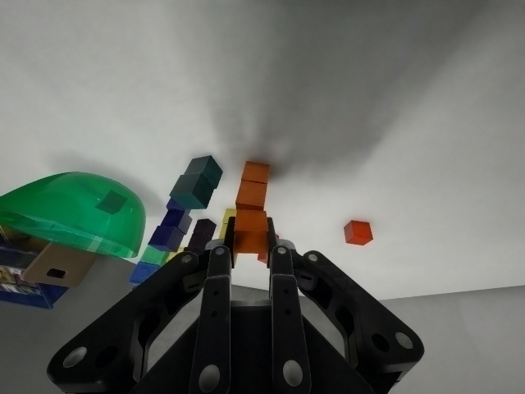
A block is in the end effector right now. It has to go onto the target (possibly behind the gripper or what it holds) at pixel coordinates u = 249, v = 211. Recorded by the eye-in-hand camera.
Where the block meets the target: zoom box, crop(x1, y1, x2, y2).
crop(190, 180, 290, 280)
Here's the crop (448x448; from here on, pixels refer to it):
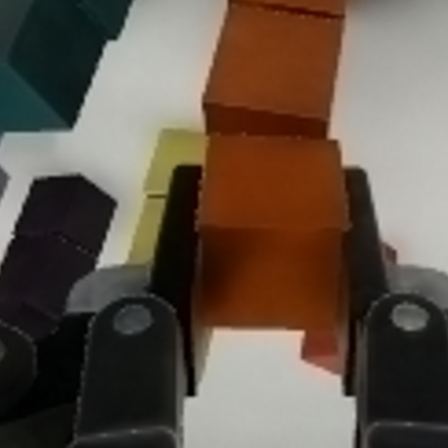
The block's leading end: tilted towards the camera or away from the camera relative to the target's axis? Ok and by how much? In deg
24.4° away
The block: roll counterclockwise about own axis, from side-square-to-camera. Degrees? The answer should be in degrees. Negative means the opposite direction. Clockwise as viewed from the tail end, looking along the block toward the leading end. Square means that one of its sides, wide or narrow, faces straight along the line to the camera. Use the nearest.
-2.7
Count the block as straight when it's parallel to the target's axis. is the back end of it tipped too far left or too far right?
right
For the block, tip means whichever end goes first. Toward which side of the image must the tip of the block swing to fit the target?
Right
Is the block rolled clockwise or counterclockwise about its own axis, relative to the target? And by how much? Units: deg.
1.1° clockwise
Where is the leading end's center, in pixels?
(270,185)
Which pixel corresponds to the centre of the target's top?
(265,143)
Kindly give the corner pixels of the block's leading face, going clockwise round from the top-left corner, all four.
(207,131), (340,137), (328,234), (206,230)
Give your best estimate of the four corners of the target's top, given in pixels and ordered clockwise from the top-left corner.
(199,101), (330,120), (323,181), (208,164)
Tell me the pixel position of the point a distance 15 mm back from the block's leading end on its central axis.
(270,238)
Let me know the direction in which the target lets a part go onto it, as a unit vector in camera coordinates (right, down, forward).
[0.14, -0.81, 0.57]
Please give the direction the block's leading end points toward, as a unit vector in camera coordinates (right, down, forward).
[-0.05, -0.53, 0.85]
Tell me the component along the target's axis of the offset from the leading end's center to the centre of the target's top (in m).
0.009
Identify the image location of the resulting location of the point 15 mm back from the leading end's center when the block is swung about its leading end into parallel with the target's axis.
(256,256)
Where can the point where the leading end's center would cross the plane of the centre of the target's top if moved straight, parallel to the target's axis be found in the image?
(278,145)
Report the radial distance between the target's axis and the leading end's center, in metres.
0.003
